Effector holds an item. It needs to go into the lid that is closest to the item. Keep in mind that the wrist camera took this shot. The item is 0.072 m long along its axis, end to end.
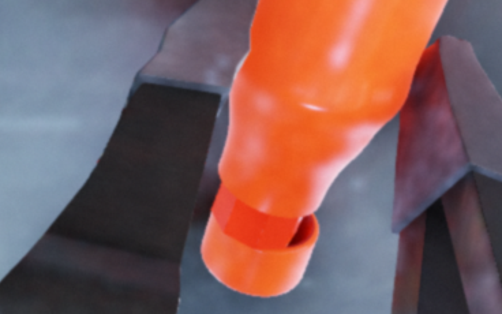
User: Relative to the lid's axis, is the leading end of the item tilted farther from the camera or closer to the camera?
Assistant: Closer
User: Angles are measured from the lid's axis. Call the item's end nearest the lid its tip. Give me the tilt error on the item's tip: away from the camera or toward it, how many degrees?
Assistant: Toward the camera, 2°
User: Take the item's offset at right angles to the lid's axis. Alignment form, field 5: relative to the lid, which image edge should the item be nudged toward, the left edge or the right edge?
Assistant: Right edge
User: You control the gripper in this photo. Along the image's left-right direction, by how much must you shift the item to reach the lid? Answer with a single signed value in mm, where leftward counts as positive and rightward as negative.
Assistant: -2.0 mm
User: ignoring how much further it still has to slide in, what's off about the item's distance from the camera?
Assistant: it's too close
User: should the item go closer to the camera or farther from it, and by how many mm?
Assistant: farther from the camera, 7.4 mm
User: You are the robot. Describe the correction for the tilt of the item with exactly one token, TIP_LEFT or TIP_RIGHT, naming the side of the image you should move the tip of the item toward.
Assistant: TIP_RIGHT
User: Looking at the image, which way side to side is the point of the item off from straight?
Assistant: Left
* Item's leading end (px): (253, 221)
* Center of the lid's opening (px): (267, 214)
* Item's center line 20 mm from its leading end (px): (291, 131)
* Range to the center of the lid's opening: 19.2 cm
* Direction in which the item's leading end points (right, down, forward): [-0.31, 0.77, 0.55]
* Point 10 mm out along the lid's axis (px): (282, 172)
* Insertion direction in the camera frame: [-0.25, 0.77, 0.58]
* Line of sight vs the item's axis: 55°
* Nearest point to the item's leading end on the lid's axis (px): (271, 202)
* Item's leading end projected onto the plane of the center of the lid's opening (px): (249, 234)
